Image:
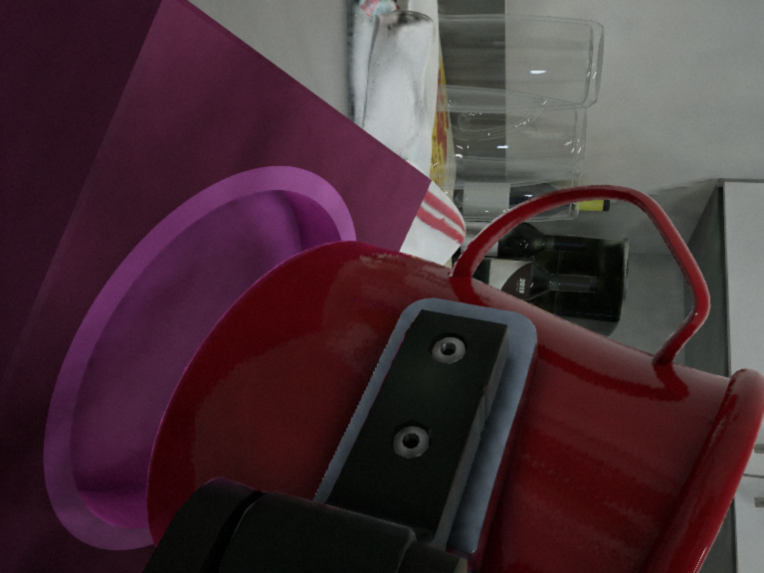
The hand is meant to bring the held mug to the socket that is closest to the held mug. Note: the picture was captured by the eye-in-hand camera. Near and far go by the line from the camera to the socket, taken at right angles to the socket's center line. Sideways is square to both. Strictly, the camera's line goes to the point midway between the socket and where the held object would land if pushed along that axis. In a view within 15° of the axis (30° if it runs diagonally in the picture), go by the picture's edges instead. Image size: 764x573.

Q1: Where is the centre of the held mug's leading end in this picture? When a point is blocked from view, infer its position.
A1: x=289, y=405
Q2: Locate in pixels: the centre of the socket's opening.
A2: x=232, y=363
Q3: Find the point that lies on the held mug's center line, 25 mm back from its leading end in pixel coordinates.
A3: x=379, y=461
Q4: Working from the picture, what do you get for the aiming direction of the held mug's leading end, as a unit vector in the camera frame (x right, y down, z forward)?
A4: [-0.79, -0.37, 0.48]
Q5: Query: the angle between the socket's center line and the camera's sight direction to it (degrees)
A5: 57
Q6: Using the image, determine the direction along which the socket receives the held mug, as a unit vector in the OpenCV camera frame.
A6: [-0.81, -0.40, 0.43]
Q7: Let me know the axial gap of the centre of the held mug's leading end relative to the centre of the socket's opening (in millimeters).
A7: 17.1
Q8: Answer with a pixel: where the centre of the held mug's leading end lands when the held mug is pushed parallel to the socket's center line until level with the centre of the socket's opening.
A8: x=233, y=369
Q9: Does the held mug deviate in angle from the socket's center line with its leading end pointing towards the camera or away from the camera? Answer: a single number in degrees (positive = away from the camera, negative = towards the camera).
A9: 4
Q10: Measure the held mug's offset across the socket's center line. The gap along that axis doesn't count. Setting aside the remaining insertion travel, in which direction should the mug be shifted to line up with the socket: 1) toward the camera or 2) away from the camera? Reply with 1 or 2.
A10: 1
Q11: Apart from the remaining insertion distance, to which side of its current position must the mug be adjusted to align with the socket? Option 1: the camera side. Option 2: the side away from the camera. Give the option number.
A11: 1
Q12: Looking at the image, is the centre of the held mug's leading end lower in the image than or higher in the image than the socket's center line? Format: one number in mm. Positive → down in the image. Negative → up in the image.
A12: 1.0
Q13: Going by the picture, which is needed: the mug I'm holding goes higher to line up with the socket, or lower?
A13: higher
